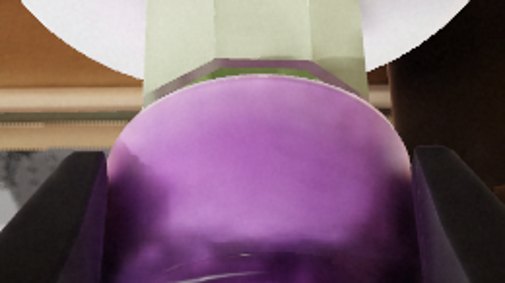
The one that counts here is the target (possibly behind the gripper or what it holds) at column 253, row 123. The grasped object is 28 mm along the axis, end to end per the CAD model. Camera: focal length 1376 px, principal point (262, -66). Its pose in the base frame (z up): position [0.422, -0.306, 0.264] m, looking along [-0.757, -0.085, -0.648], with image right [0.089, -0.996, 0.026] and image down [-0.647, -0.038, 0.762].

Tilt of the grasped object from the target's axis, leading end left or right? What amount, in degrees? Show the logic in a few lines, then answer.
Leading end at (257, 169)
10 mm back along its center line: (260, 263)
If it were straight, that would be at (260, 271)
The difference has a component of 0.4 px right
At about 11.67 px/mm, that's 0.4 / 11.67 = 0.0 mm
Its back end leans asin(0.0 / 10) = 0° that way
Answer: 0 degrees
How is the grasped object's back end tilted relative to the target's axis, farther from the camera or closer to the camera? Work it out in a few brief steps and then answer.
Leading end at (257, 169)
10 mm back along its center line: (260, 263)
If it were straight, that would be at (260, 271)
The difference has a component of 6.7 px closer to the camera
At about 5.39 px/mm, that's 6.7 / 5.39 = 1.2 mm
Its back end leans asin(1.2 / 10) = 7° that way, so its leading end points farther from the camera
Answer: Closer
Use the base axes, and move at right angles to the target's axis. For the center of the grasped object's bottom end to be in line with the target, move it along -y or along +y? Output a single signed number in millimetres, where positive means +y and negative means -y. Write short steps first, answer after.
Move right ≈ -0.3 mm, along [0.10, -1.00, 0.00]
Move farther from the camera ≈ 1.6 mm, along [-1.00, -0.10, 0.00]
y: -0.3 × -1.0 + 1.6 × -0.1 = 0.1 mm
Answer: 0.1
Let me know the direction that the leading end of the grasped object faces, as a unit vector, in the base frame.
[-0.12, -0.01, -0.99]
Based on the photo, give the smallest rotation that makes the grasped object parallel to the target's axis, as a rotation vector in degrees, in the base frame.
[1, -7, 0]
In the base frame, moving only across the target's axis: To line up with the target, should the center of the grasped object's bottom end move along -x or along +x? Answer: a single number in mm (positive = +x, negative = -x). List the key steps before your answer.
Move right ≈ -0.3 mm, along [0.10, -1.00, 0.00]
Move farther from the camera ≈ 1.6 mm, along [-1.00, -0.10, 0.00]
x: -0.3 × 0.1 + 1.6 × -1.0 = -1.6 mm
Answer: -1.6
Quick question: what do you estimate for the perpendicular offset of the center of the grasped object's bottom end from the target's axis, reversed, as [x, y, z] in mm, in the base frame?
[-1.6, 0.1, 0.0]
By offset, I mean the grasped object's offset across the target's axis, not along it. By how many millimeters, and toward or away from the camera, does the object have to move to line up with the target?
1.6 mm away from the camera.
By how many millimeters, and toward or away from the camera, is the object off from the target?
1.6 mm toward the camera.
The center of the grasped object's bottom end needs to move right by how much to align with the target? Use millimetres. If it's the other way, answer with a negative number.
-0.3
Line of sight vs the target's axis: 57 degrees
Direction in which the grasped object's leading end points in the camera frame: [-0.03, -0.68, 0.74]
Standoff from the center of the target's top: 6.0 mm
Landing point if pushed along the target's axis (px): (255, 114)
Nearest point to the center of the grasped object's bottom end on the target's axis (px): (254, 178)
